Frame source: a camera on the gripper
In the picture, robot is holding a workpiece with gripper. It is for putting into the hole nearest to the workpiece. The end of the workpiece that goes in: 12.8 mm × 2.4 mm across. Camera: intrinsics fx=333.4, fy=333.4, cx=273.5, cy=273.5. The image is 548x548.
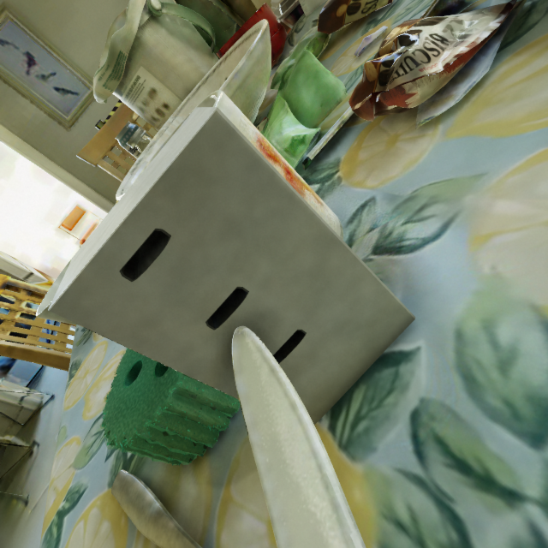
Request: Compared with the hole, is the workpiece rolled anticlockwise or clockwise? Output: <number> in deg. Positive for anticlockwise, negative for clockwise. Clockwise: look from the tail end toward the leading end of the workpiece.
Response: -6
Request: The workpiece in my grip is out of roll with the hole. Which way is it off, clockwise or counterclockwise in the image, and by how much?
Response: Clockwise, by 6°.
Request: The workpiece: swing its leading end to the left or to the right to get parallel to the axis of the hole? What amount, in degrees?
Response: 1° left
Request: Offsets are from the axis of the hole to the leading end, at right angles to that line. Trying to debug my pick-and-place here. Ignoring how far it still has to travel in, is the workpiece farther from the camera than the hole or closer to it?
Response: Farther
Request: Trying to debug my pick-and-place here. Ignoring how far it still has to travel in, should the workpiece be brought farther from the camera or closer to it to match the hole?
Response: Closer
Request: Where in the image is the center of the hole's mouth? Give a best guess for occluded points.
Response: (227, 308)
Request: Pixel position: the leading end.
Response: (238, 328)
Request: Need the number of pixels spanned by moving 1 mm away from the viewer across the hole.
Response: 2.8
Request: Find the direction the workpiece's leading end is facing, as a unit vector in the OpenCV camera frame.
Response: [-0.32, -0.45, 0.84]
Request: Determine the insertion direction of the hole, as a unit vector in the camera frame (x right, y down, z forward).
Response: [-0.33, -0.42, 0.84]
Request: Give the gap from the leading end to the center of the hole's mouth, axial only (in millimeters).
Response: 2.5
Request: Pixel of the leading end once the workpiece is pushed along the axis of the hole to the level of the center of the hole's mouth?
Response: (236, 324)
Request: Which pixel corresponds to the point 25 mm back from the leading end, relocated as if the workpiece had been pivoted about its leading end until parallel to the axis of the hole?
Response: (263, 386)
